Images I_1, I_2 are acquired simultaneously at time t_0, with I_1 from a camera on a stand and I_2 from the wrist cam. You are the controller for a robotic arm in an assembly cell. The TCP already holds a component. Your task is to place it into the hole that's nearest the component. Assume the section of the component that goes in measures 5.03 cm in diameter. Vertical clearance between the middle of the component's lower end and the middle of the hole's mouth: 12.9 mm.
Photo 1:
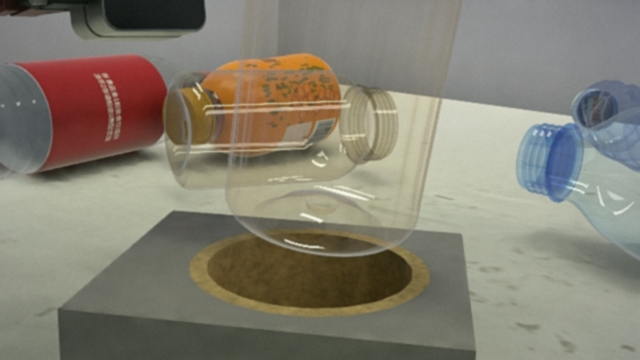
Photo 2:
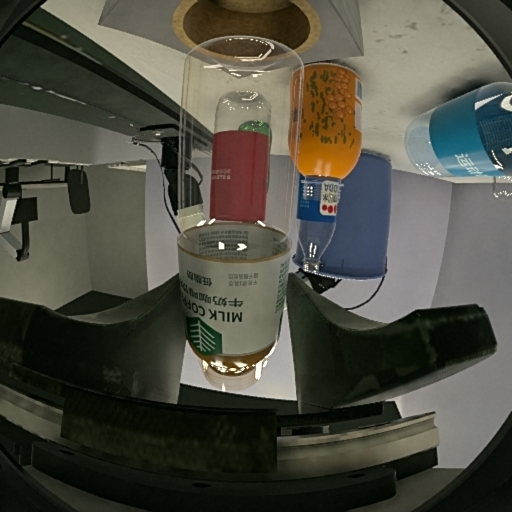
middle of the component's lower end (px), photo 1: (318, 222)
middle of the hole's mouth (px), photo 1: (310, 265)
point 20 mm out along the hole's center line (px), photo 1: (312, 194)
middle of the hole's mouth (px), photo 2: (246, 29)
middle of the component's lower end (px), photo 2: (244, 54)
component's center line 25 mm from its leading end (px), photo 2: (241, 106)
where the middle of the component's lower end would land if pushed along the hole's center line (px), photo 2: (246, 32)
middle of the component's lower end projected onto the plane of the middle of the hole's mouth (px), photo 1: (316, 268)

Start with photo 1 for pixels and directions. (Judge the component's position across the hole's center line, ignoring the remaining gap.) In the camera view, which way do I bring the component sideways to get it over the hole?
To the left

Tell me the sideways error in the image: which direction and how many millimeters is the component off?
Right, 1.9 mm

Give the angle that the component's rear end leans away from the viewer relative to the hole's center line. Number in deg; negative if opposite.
-6

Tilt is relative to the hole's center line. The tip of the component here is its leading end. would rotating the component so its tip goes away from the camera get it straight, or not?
no

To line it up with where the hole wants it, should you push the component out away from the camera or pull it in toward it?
Push out

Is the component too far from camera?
No
